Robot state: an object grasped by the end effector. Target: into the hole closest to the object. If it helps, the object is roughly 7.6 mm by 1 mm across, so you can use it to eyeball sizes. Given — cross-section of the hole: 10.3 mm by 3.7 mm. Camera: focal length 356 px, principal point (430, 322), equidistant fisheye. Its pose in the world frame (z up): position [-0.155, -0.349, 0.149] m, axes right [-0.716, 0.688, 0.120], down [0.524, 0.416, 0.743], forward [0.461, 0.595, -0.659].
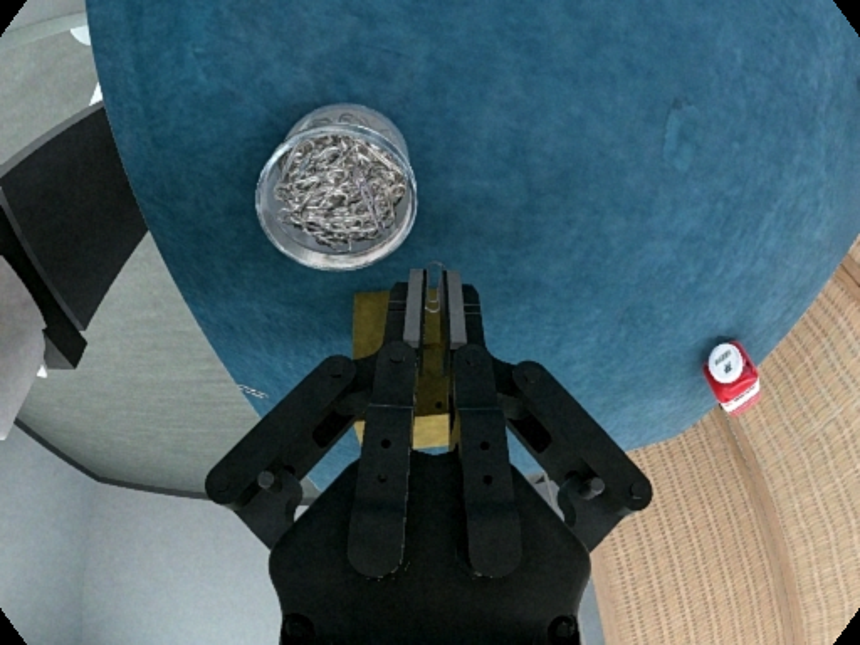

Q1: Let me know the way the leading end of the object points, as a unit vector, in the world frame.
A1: [0.72, 0.69, -0.03]
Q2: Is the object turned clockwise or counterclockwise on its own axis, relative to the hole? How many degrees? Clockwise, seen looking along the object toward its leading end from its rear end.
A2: Hard to tell from this view: probably between 33 degrees clockwise and 1 degree clockwise. A closer look or another angle would help.
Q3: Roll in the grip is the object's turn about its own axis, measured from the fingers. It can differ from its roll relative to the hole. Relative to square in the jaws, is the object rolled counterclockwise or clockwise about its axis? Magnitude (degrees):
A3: Unclear from this view: somewhere between 31 degrees clockwise and 2 degrees counterclockwise. A closer look or another angle would help.
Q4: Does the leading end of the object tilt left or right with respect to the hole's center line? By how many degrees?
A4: 0 degrees
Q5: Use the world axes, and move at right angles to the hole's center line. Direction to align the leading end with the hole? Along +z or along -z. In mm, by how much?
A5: +z, 0.3 mm
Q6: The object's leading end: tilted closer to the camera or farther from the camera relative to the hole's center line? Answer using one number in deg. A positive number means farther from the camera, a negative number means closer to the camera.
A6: 2
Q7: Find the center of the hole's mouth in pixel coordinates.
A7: (429, 346)
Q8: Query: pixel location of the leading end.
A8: (431, 311)
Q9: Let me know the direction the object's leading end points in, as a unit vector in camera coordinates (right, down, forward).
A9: [-0.04, 0.65, 0.76]
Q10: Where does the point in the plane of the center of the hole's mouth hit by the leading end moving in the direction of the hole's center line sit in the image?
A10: (429, 346)
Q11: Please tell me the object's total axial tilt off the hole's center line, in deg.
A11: 2 degrees
